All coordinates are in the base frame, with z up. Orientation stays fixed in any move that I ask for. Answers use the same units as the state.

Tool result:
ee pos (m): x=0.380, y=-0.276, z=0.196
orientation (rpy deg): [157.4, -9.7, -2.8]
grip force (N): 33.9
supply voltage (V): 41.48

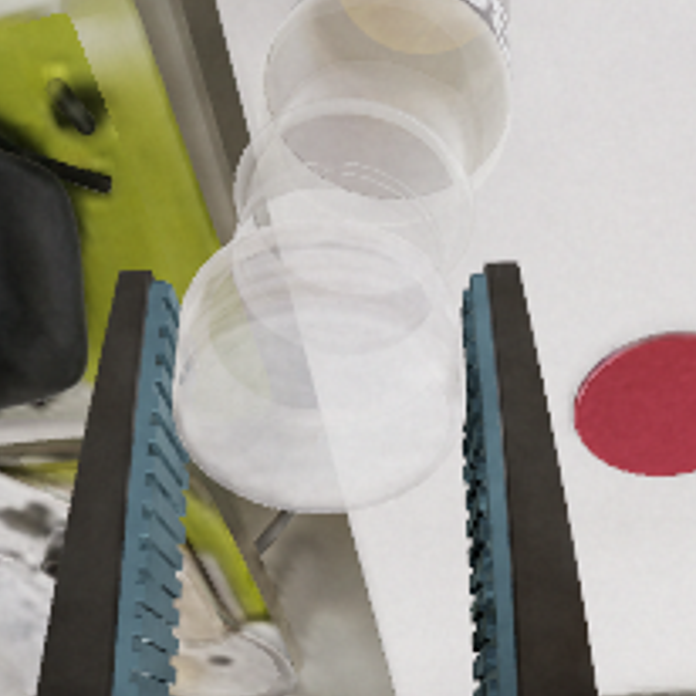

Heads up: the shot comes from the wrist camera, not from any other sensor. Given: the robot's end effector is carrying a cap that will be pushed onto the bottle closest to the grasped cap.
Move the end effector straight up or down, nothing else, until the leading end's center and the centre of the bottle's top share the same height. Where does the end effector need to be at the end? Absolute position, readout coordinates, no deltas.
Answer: x=0.380, y=-0.276, z=0.186
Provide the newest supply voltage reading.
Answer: 41.48 V
